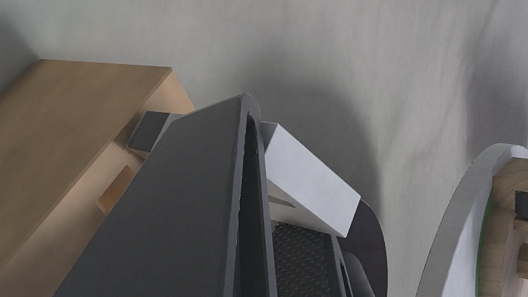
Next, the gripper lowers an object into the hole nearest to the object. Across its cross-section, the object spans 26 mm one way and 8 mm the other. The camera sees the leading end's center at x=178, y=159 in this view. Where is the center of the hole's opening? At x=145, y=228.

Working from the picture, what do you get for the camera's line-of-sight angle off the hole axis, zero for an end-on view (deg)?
46°
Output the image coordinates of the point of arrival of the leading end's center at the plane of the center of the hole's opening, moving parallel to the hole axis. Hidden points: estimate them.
x=164, y=157
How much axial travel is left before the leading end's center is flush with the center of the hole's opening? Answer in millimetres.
3.9 mm
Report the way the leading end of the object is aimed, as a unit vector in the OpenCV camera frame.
[-0.72, -0.04, 0.69]
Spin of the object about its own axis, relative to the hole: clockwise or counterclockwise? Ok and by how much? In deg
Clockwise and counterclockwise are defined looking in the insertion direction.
Counterclockwise, 17°
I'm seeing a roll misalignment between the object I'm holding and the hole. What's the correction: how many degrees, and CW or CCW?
17° CW
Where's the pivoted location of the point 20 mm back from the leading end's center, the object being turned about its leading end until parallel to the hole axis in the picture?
x=260, y=174
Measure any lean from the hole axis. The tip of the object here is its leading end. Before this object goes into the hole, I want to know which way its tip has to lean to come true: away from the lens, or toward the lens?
Toward the lens
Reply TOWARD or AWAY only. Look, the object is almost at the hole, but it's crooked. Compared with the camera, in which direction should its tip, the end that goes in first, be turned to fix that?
TOWARD
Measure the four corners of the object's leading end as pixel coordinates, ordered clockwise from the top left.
x=141, y=110, x=226, y=170, x=211, y=203, x=122, y=146
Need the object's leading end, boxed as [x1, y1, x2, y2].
[122, 110, 226, 203]
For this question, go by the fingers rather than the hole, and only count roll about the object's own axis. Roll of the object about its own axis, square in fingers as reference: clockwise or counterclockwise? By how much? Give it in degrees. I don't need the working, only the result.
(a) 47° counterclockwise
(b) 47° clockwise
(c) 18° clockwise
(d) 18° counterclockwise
d
